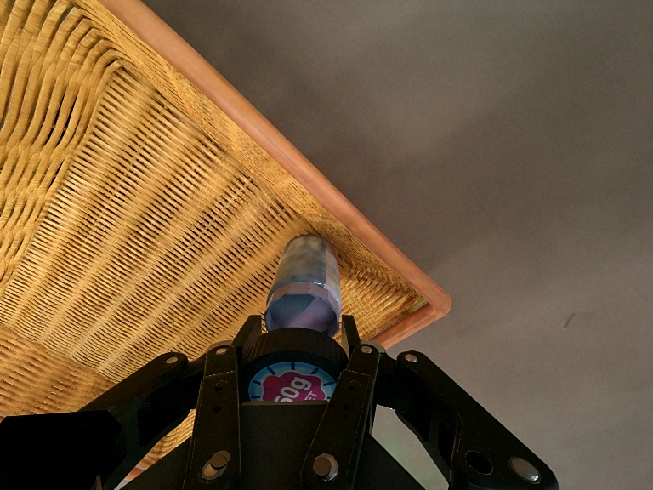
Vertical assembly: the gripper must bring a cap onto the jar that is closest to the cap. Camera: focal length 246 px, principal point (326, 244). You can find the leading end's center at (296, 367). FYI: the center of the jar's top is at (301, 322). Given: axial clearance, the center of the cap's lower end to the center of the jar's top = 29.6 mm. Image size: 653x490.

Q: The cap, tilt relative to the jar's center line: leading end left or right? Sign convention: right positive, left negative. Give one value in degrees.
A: -1
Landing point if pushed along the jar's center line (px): (302, 323)

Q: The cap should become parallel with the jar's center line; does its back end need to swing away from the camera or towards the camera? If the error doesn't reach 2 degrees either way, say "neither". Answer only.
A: Away

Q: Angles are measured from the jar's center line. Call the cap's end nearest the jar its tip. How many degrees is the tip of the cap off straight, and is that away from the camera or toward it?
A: 4°, away from the camera
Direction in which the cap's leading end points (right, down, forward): [-0.01, -0.40, 0.92]
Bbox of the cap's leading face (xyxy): [242, 326, 348, 402]
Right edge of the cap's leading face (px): (348, 372)
